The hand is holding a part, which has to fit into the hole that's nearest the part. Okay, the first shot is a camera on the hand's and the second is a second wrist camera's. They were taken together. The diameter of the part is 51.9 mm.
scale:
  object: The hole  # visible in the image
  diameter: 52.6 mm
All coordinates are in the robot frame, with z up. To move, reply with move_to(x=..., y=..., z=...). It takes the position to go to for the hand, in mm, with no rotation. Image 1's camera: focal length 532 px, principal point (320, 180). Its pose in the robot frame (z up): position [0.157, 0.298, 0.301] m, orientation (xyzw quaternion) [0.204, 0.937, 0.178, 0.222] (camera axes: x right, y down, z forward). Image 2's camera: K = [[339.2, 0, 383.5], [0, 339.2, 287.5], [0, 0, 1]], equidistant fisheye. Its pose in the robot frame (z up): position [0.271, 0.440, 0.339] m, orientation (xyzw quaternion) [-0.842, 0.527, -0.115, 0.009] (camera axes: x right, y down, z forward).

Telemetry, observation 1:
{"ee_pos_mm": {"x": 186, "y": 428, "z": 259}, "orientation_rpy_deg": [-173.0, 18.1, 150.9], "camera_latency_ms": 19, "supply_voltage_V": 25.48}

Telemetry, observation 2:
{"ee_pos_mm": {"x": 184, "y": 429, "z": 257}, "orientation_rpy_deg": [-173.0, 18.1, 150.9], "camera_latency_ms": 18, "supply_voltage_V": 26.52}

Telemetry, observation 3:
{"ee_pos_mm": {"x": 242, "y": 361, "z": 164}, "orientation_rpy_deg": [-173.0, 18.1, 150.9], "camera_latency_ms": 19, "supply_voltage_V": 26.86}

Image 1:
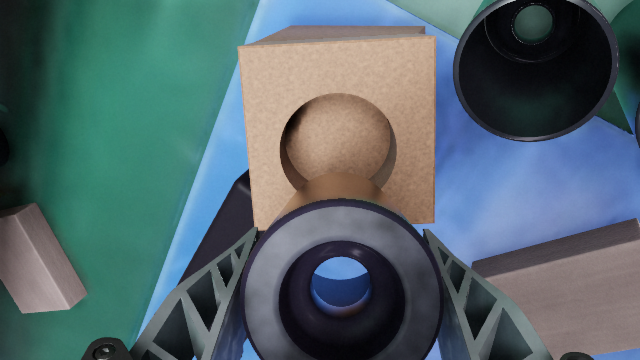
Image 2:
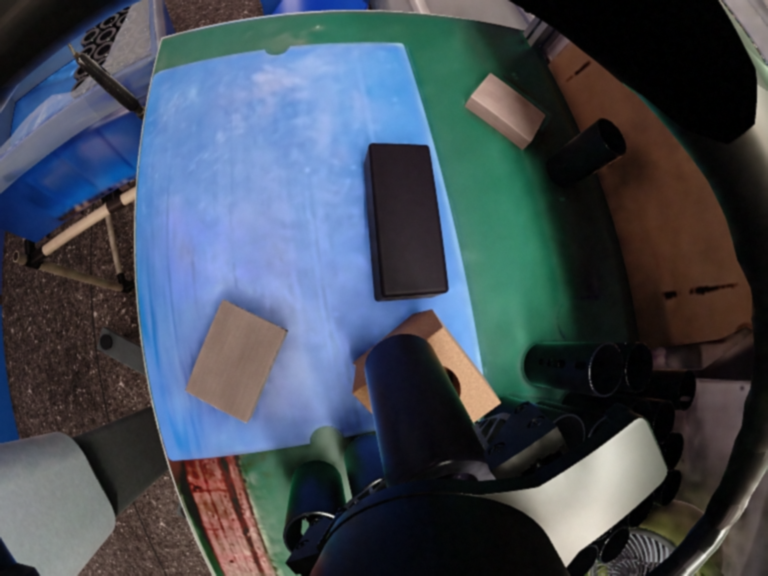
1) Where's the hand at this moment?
{"x": 242, "y": 361, "z": 164}

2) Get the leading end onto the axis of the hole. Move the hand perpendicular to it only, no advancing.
move_to(x=228, y=330, z=159)

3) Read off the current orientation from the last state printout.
[-173.0, 18.1, 150.9]

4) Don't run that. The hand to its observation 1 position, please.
move_to(x=186, y=428, z=259)
